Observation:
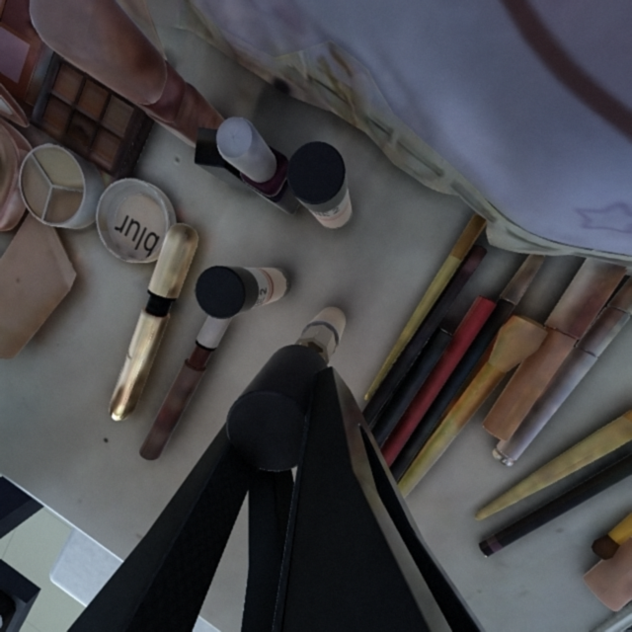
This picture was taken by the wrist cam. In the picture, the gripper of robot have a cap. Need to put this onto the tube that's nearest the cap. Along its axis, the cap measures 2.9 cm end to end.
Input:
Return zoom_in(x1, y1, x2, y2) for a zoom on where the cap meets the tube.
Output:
zoom_in(220, 310, 370, 460)
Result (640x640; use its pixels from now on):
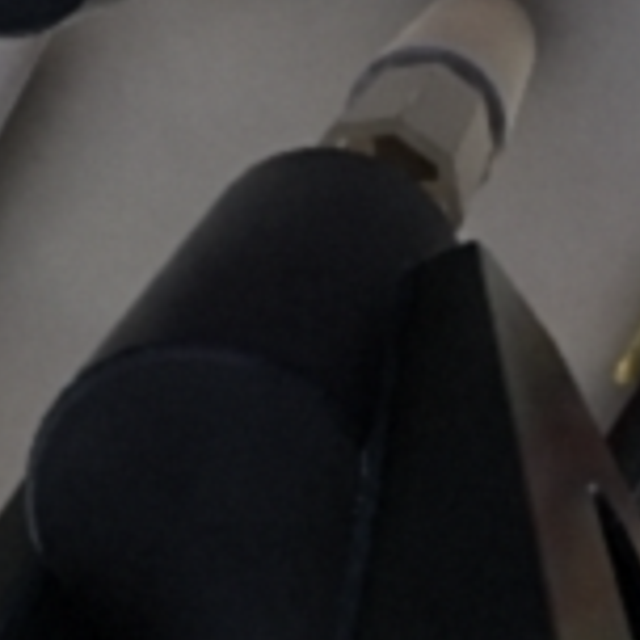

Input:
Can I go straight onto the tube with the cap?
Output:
No. Tilt the cap's rear end 5° toward the top of the picture, pivoting on its leading end. Then push it straight on.

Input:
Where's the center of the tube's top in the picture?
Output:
x=377, y=200

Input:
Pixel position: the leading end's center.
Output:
x=332, y=272

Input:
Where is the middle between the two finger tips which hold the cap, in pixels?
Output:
x=331, y=374

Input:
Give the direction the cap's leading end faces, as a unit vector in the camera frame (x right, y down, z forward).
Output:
[0.15, -0.23, 0.96]

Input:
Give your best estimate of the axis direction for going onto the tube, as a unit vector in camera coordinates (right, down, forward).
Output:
[0.15, -0.15, 0.98]

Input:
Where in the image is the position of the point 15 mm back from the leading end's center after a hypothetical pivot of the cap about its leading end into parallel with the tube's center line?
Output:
x=276, y=360

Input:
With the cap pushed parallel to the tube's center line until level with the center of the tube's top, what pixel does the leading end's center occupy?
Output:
x=376, y=201
